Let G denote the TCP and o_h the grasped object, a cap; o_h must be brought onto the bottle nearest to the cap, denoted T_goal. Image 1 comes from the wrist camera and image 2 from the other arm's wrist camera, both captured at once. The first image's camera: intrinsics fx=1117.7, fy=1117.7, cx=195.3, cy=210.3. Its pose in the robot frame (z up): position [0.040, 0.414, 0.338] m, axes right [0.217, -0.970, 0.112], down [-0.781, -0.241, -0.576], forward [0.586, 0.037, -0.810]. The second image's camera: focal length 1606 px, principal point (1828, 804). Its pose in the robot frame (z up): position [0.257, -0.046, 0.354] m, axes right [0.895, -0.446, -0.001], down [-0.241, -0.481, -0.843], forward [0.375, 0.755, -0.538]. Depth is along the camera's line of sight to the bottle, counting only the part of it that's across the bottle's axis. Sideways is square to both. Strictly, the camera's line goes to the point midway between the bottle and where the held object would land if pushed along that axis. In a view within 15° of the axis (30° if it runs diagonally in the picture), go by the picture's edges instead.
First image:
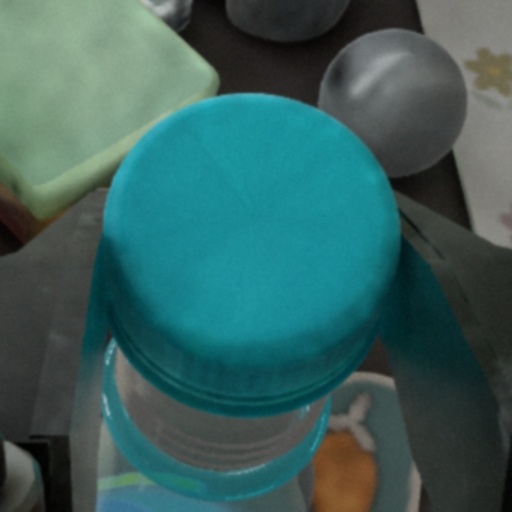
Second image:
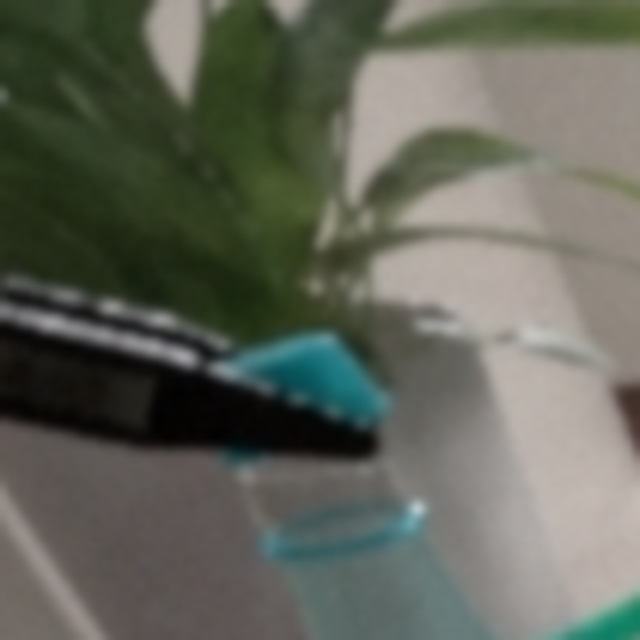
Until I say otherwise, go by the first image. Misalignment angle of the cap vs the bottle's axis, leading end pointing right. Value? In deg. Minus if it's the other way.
2.0
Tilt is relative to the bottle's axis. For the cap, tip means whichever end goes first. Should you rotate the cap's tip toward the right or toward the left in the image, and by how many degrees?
Toward the left, 2.0°
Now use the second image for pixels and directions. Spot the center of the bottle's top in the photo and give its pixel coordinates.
(309, 463)
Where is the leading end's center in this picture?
(311, 434)
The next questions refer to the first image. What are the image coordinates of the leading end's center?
(243, 278)
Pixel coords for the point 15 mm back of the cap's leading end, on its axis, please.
(252, 226)
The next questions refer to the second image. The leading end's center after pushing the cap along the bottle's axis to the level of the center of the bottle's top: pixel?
(325, 461)
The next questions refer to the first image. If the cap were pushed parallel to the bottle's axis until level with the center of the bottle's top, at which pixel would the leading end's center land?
(235, 305)
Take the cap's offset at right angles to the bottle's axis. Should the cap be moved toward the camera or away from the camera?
toward the camera
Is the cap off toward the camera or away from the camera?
away from the camera
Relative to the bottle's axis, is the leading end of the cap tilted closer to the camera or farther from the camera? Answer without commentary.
Farther
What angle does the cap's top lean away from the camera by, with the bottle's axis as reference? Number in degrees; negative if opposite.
-12.6
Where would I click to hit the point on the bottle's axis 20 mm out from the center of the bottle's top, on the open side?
(260, 229)
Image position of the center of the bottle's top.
(233, 327)
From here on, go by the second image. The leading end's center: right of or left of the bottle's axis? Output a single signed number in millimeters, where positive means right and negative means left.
2.8
